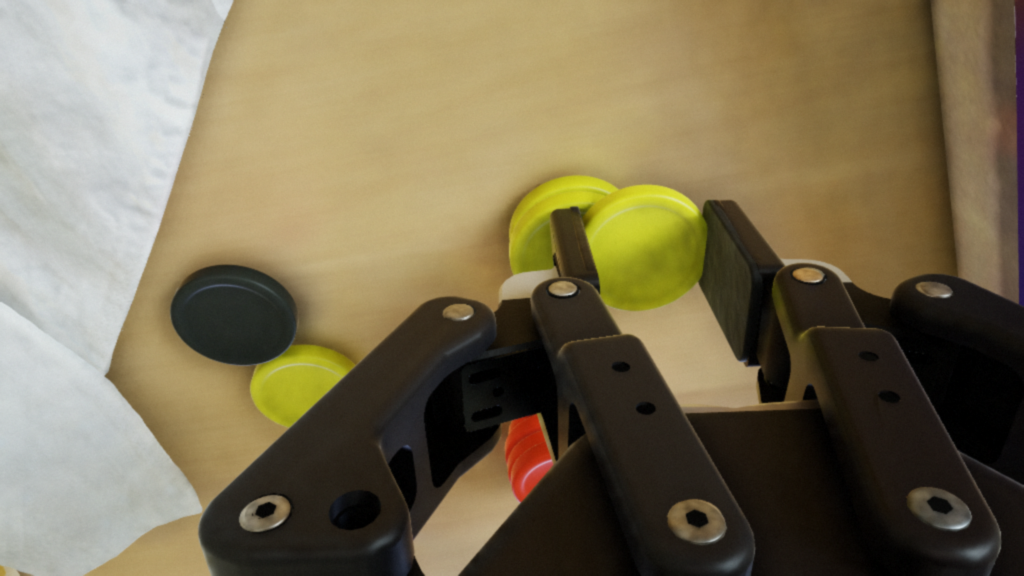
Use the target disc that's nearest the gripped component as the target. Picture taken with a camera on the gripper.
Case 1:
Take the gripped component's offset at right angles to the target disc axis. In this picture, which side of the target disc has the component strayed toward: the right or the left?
It has strayed toward the right.

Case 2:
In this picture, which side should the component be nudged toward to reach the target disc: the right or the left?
It should be nudged toward the left.

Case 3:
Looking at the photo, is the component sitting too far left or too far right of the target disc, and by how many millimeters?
Too far right, 15.2 mm

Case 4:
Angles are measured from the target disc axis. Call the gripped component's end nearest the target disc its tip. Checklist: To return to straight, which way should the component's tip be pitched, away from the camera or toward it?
The tip should be pitched 6° toward the camera.

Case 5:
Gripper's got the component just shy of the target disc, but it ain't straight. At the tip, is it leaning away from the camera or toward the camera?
Away

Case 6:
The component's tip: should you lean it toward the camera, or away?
toward
